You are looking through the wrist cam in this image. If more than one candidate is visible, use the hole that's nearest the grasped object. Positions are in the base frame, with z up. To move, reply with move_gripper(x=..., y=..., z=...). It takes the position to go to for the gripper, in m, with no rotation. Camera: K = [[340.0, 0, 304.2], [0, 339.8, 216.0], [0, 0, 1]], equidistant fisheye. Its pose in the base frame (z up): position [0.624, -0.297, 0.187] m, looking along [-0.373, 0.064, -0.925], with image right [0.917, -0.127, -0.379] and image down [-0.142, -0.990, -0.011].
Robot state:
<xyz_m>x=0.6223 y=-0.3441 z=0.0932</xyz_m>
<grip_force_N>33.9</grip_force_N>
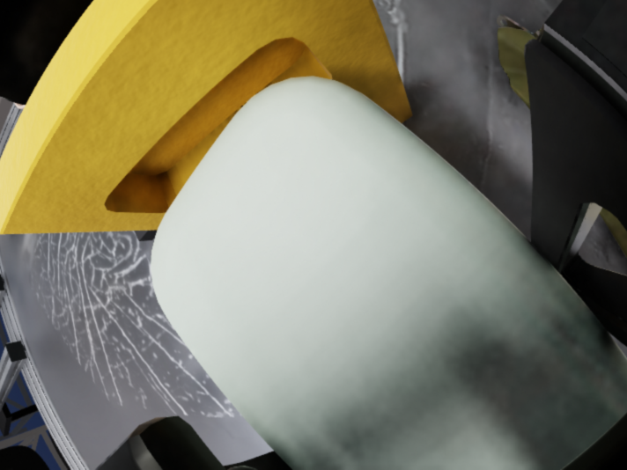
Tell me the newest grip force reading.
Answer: 33.9 N

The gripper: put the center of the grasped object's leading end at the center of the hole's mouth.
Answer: move_gripper(x=0.6190, y=-0.3347, z=0.0951)
